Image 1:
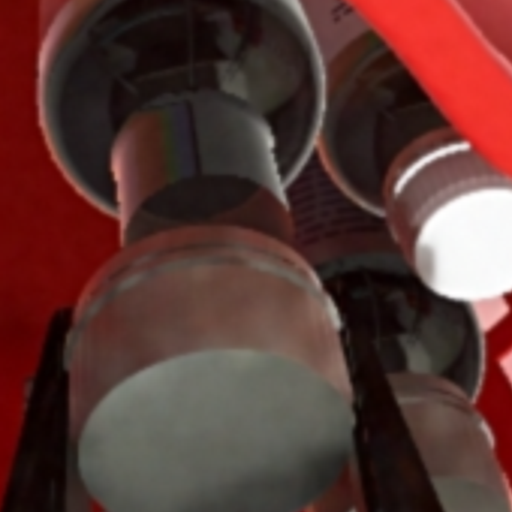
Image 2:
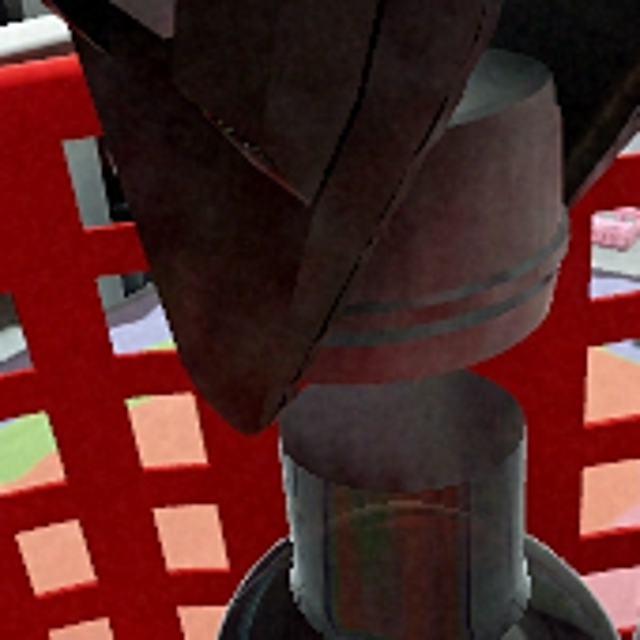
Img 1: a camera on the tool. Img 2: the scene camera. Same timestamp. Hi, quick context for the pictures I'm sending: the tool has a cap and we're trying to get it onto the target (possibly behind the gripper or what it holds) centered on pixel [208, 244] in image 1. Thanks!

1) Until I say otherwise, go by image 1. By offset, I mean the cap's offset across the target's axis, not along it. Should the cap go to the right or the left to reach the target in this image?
The right
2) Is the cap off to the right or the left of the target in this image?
The left
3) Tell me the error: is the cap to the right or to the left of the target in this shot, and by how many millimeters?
To the left, 2 millimeters
